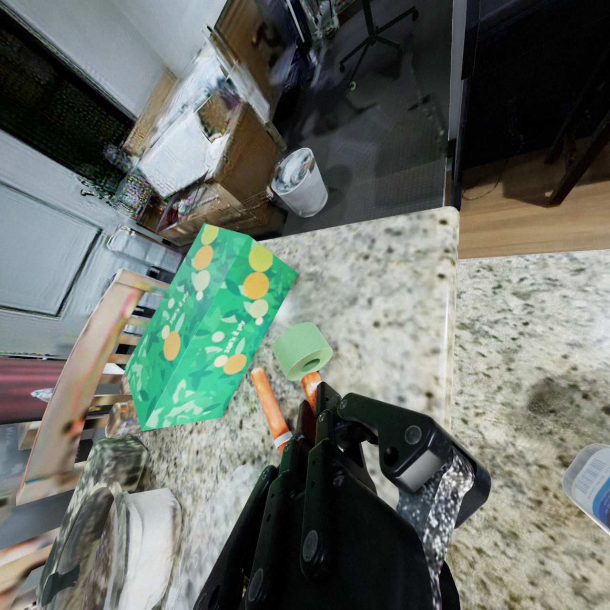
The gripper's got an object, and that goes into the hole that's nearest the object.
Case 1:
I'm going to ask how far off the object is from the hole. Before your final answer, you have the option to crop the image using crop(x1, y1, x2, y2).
crop(250, 320, 350, 420)
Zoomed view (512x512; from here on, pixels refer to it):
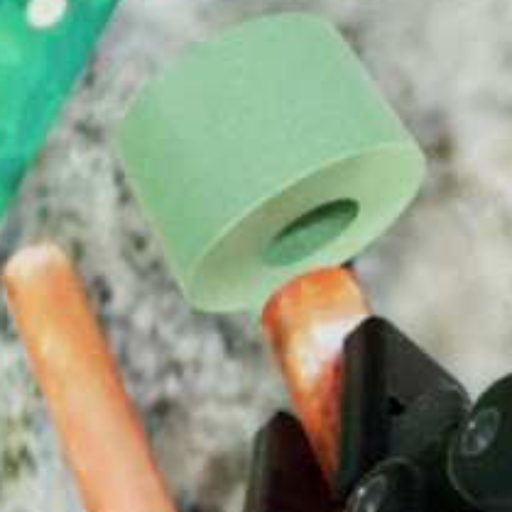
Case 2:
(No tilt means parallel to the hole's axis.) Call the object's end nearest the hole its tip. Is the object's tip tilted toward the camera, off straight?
No.
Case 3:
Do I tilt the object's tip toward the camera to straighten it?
Yes.
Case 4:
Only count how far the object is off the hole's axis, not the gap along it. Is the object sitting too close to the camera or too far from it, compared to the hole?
Too close
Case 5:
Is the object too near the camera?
Yes
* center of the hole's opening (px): (311, 233)
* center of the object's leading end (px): (309, 303)
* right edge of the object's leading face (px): (356, 277)
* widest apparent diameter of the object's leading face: 108 px
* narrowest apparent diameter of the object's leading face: 57 px
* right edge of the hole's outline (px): (359, 203)
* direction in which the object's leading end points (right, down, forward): [-0.37, -0.55, 0.75]
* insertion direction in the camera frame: [-0.47, -0.67, 0.57]
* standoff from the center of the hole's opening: 11.8 mm
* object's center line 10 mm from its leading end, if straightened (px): (338, 355)
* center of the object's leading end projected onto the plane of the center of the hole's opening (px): (277, 246)
